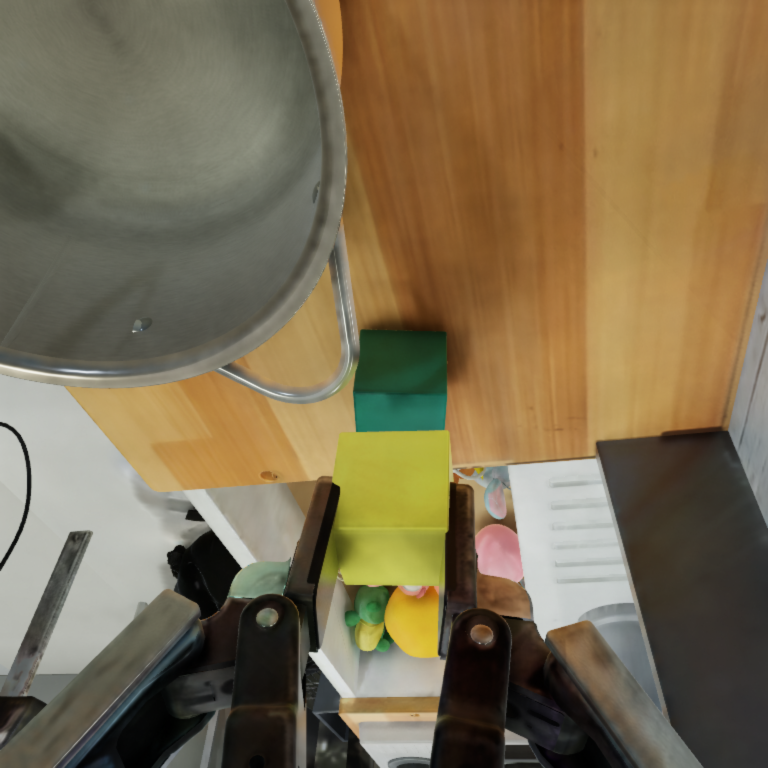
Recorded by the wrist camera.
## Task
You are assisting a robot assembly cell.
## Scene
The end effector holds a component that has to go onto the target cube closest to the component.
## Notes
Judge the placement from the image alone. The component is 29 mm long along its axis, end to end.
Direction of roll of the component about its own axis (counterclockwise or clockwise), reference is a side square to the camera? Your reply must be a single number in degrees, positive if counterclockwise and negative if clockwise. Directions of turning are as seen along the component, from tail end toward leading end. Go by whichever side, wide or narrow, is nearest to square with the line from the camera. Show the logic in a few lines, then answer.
Across its leading end, its midline runs from (347, 463) to (452, 462)
Square to the camera, that would run from (347, 458) to (452, 466)
So it's rolled about 9° counterclockwise
Answer: +9
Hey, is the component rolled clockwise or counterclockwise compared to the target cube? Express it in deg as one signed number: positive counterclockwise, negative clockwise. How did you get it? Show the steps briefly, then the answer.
Across its leading end, its midline runs from (347, 463) to (452, 462)
Matched to the target cube, that would run from (347, 460) to (452, 465)
So it's rolled about 6° counterclockwise
Answer: +6
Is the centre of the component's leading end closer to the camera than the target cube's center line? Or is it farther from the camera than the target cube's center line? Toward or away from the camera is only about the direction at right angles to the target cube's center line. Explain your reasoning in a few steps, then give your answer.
Leading end at (399, 462), target cube at (399, 423)
Gap along the axis ≈ 28.6 mm
Pushed straight on, it lands at (403, 386)
Its miss has a component of 37.3 px closer to the camera
Scale that way ≈ 2.08 px/mm
Offset = 37.3 / 2.08 = 17.9 mm
Answer: Closer
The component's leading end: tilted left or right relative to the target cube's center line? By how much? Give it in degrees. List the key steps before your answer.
Leading end at (399, 462)
20 mm back along its center line: (394, 526)
If it were straight, that would be at (396, 526)
The difference has a component of 1.5 px left
At about 3.92 px/mm, that's 1.5 / 3.92 = 0.4 mm
Its tail end leans asin(0.4 / 20) = 1° that way, so its leading end points right
Answer: 1° right
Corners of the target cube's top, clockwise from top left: (352, 391), (448, 394), (443, 452), (356, 449)
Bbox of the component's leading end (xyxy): [338, 429, 454, 492]
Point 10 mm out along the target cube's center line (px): (398, 448)
